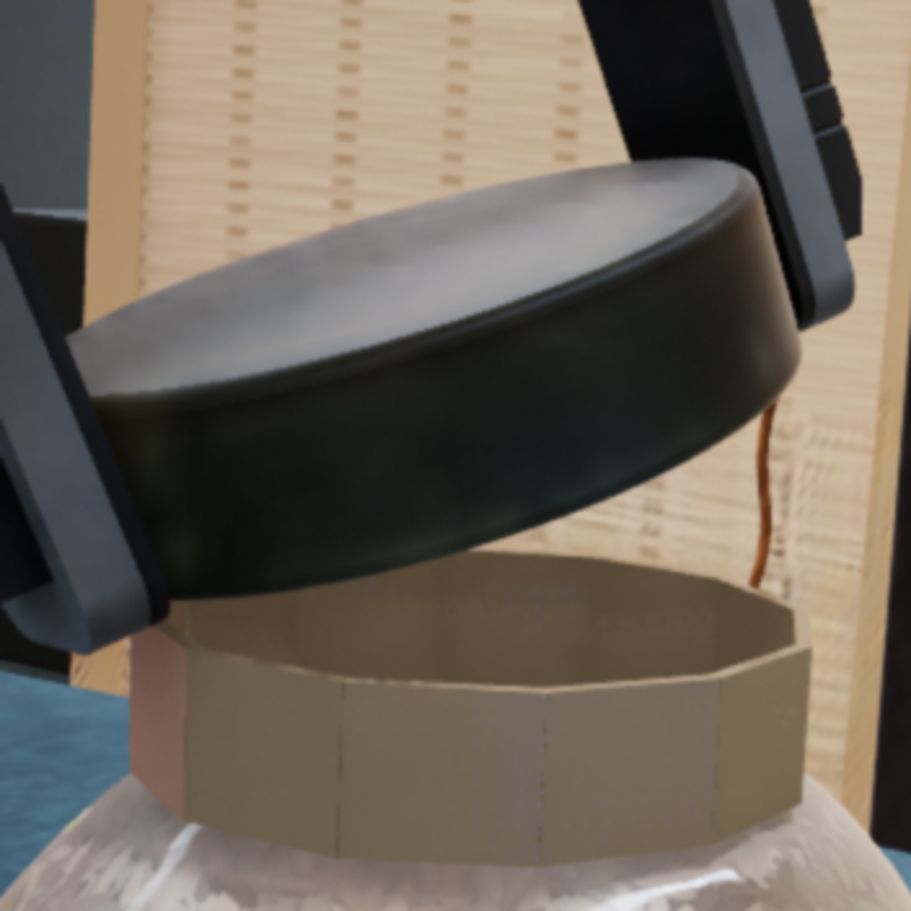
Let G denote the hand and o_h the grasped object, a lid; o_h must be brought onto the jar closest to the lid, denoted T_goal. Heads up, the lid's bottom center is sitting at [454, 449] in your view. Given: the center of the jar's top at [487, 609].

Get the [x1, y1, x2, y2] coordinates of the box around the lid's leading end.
[87, 325, 805, 606]

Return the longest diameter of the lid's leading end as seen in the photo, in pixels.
745

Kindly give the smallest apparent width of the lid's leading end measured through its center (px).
184

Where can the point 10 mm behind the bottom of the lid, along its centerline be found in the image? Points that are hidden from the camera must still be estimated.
[419, 345]

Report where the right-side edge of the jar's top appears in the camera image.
[813, 619]

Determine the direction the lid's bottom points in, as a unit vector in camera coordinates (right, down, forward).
[0.23, 0.91, 0.34]

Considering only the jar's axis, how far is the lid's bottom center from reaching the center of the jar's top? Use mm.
13.2 mm

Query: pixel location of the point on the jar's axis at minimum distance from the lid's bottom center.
[493, 463]

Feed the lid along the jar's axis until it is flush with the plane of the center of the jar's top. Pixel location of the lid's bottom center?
[448, 591]

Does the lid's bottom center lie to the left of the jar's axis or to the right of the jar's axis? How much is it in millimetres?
3.5 mm left

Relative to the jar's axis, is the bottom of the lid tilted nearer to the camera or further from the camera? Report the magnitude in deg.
7° further

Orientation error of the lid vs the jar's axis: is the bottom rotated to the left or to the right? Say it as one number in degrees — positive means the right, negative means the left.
19

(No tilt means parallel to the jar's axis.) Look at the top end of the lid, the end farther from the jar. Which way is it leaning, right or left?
Left

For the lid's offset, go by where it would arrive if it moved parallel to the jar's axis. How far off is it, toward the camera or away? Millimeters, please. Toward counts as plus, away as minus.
-7.0 mm

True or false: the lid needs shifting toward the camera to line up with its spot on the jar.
True
